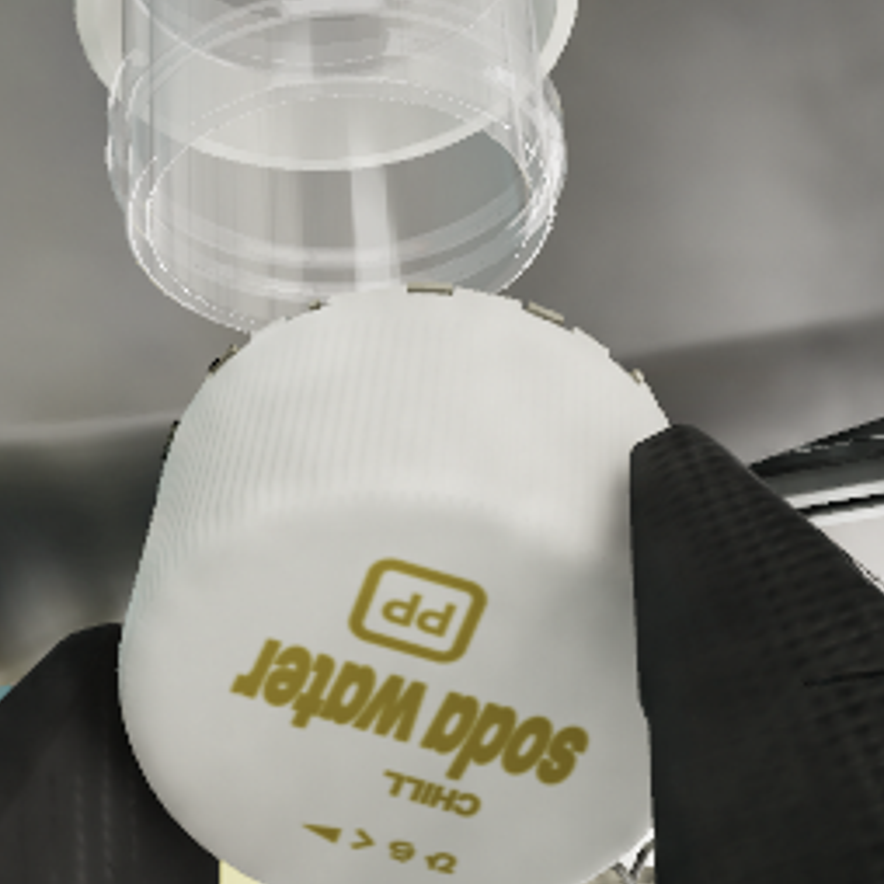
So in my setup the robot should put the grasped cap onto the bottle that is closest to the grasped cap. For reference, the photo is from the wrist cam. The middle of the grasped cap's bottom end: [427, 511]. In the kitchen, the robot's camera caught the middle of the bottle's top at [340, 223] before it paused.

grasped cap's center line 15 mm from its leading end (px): [409, 683]
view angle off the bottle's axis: 53°
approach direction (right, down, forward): [-0.07, -0.84, 0.53]
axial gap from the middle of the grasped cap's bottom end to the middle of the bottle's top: 13.6 mm
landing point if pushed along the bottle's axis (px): [411, 315]
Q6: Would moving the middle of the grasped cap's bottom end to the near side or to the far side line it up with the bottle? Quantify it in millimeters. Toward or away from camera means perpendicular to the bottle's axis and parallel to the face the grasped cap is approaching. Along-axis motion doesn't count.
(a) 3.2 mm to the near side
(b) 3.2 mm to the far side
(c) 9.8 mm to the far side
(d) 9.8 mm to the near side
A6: d
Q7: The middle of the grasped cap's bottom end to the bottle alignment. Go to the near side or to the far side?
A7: near side
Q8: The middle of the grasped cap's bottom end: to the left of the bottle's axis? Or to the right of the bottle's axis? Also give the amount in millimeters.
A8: right, 3.7 mm
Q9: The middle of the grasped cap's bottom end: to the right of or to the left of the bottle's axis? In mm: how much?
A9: right, 3.7 mm
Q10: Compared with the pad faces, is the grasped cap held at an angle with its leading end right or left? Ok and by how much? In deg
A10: 0°
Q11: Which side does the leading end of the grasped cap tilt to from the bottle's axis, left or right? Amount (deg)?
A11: right, 7°
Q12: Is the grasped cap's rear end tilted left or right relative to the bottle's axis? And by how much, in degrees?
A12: left, 7°
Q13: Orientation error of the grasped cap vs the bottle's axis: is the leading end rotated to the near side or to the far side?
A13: far side
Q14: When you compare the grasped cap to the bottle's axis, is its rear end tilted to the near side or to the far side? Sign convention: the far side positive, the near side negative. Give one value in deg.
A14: -25
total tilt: 26°
